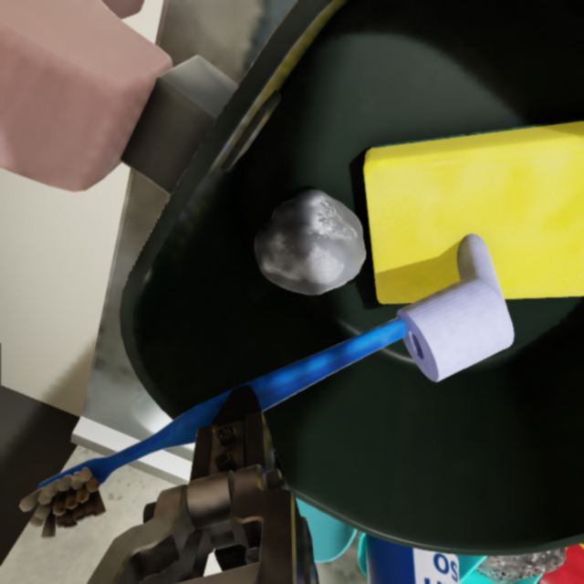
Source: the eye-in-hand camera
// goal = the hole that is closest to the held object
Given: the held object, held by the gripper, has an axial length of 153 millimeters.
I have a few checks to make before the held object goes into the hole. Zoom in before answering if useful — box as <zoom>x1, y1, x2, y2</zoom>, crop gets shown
<zoom>340, 270, 470, 400</zoom>
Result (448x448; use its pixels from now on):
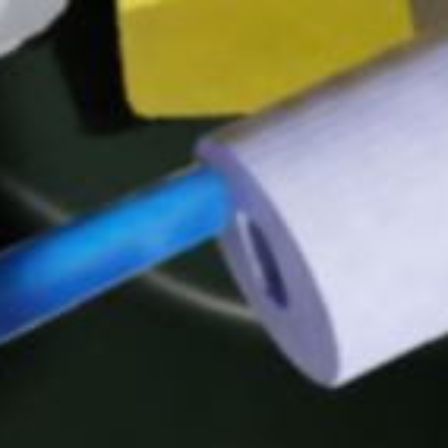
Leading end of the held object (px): (220, 191)
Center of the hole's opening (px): (262, 261)
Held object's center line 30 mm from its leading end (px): (18, 290)
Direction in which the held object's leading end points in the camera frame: [0.88, -0.37, 0.29]
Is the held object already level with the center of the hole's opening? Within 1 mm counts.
Yes
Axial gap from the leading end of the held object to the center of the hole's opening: 0.06 cm
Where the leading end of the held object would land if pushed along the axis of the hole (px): (224, 189)
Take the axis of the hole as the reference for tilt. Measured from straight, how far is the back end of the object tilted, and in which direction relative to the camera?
13°, toward the camera
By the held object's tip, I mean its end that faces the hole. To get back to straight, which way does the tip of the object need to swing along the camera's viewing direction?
Toward the camera
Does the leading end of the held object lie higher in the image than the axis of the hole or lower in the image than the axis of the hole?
Higher
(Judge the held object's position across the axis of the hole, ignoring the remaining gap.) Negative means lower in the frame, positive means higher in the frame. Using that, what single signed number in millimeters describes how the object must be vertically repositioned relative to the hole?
-9.8 mm
